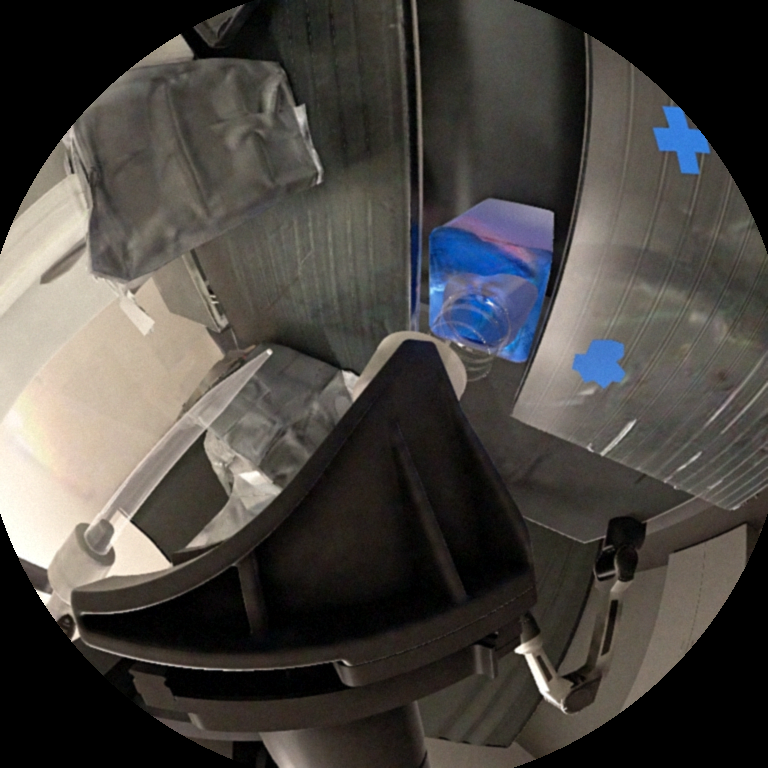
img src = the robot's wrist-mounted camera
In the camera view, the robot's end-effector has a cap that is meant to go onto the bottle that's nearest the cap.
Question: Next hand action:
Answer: Swing the cap's back end 5 degrees left, pivoting on its leading end. Move the cap 10.0 mm right and 4.1 mm toward the camera. Then slide it straight on.
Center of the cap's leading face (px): [420, 369]
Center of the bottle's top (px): [456, 354]
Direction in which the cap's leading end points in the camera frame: [0.44, -0.71, 0.55]
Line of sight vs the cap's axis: 50 degrees
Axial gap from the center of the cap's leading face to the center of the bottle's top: 15.2 mm
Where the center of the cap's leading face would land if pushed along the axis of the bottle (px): [434, 348]
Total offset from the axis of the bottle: 10.8 mm
